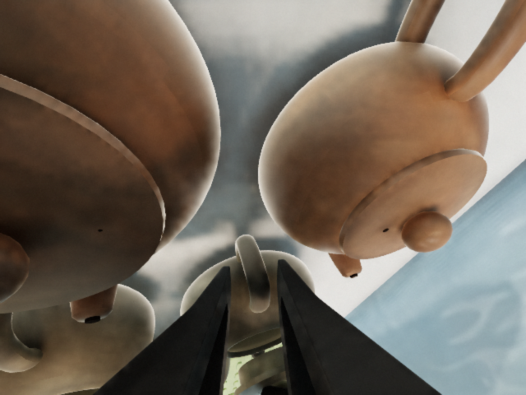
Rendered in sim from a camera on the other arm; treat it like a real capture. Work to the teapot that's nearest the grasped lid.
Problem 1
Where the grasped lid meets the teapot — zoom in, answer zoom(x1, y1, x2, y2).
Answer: zoom(180, 245, 330, 395)
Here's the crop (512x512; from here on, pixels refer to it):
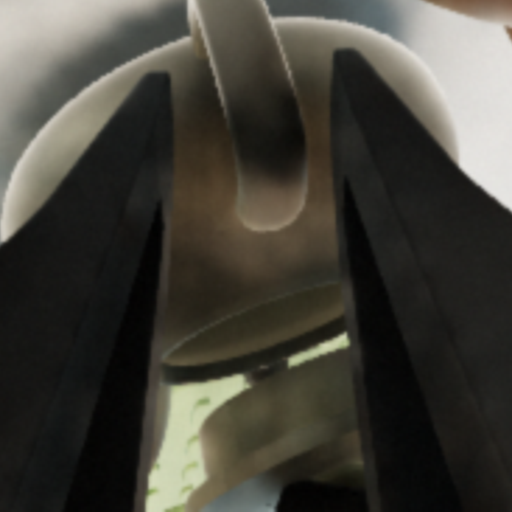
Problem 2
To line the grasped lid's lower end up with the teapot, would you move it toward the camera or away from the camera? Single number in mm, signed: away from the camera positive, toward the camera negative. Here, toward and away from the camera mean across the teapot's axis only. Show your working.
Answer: Leading end at (308, 387), teapot at (277, 331)
Gap along the axis ≈ 9.3 mm
Pushed straight in, it lands at (290, 324)
Its miss has a component of 2.2 px toward the camera
Scale that way ≈ 1.52 px/mm
Offset = 2.2 / 1.52 = 1.4 mm
Answer: +1.4
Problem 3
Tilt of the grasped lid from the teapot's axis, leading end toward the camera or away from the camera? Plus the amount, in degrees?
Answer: away, 1 degree
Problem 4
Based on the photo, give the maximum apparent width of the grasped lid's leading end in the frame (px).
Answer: 234 px
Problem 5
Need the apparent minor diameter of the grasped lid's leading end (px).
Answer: 50 px
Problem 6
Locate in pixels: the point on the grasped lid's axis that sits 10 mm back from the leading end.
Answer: (330, 462)
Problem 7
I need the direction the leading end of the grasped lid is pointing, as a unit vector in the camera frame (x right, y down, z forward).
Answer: [-0.32, -0.68, 0.66]
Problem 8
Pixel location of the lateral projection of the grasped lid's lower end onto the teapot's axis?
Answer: (295, 395)
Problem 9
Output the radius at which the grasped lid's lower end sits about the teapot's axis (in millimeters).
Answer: 2.7 mm
